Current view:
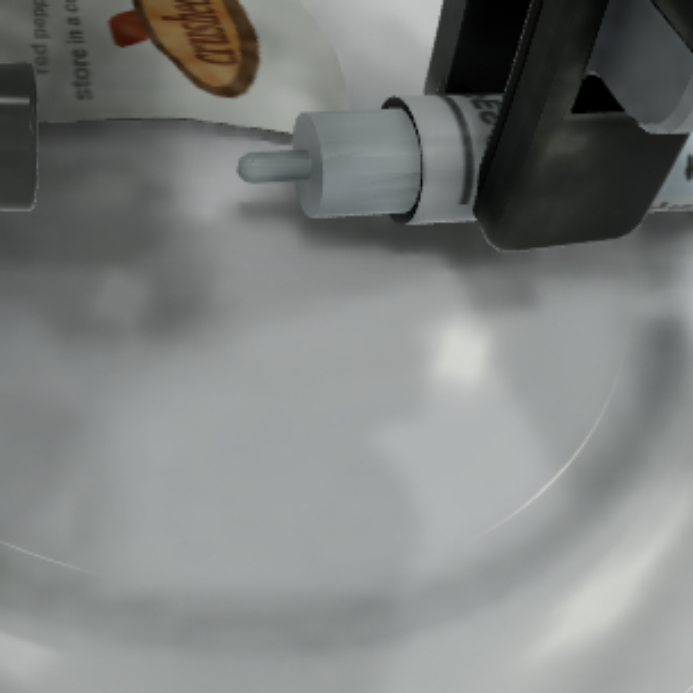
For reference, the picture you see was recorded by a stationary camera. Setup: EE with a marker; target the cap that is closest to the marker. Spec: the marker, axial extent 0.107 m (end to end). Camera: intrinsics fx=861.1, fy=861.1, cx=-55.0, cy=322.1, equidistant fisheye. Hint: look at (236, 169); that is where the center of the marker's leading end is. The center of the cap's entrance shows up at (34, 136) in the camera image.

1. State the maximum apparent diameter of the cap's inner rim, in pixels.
118
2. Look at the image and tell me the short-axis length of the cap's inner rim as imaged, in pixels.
5
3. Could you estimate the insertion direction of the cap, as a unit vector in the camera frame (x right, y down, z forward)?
[-1.00, 0.00, 0.06]
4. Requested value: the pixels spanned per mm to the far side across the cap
0.5
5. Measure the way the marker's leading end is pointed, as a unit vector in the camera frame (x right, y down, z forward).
[-0.99, 0.08, 0.14]
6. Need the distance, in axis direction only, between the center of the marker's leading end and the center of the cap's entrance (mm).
21.5
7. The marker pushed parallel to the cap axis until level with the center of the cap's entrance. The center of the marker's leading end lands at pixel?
(33, 165)
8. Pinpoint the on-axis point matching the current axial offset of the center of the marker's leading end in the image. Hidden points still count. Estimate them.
(242, 141)
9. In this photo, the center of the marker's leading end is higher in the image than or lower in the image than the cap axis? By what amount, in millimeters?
2.9 mm lower
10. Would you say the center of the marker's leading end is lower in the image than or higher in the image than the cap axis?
Lower
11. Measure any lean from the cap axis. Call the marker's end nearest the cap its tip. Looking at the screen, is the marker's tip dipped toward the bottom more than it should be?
Yes
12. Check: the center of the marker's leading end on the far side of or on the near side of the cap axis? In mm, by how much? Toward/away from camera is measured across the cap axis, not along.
Unclear from this view: probably between 3.0 mm to the near side and 16.0 mm to the far side. A closer look or another angle would help.
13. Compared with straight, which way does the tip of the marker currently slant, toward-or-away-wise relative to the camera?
Away from the camera
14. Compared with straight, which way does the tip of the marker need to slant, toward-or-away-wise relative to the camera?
Toward the camera
